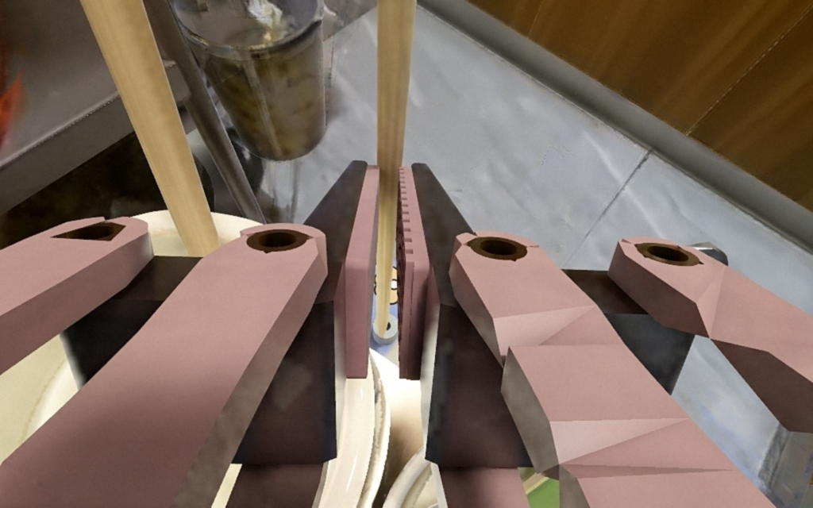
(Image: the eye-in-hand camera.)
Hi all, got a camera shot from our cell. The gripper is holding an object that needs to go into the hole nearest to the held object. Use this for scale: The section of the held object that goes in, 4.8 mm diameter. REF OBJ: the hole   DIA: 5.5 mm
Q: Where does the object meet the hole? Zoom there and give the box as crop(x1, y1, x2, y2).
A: crop(340, 280, 440, 380)
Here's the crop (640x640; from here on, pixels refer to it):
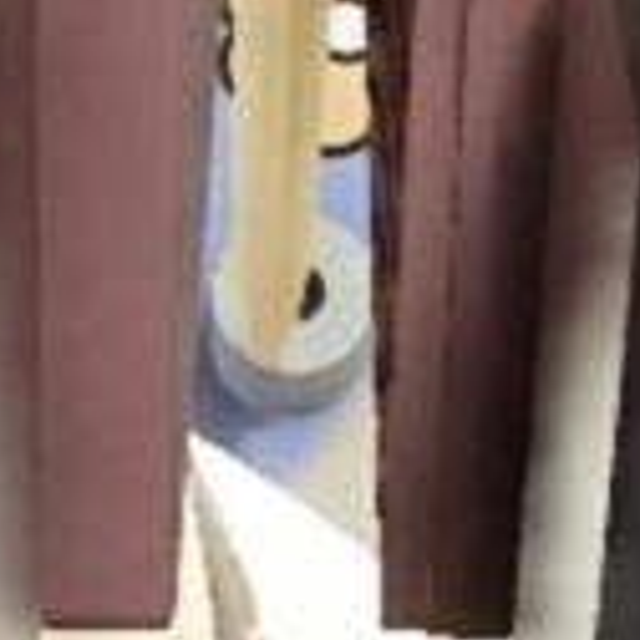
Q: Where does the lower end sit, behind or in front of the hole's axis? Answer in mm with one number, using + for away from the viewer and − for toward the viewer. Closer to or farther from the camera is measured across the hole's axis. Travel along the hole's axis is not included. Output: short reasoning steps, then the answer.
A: Lower end at (267, 350), hole at (294, 291)
Gap along the axis ≈ 6.4 mm
Pushed straight in, it lands at (266, 369)
Its miss has a component of 79.8 px toward the viewer
Scale that way ≈ 11.16 px/mm
Offset = 79.8 / 11.16 = 7.2 mm
Answer: -7.2
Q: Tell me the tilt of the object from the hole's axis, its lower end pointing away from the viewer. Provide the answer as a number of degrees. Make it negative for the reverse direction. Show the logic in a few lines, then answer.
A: If it were straight, the object would be seen about 15° from end-on
It's seen about 17° from end-on
Its rear end leans 17 - 15 = 2° away from the viewer, so its lower end points toward the viewer
Answer: -2
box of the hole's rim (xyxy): [262, 260, 326, 322]
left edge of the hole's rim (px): (262, 289)
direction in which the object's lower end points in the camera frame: [-0.07, 0.47, 0.88]
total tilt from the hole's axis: 2 deg
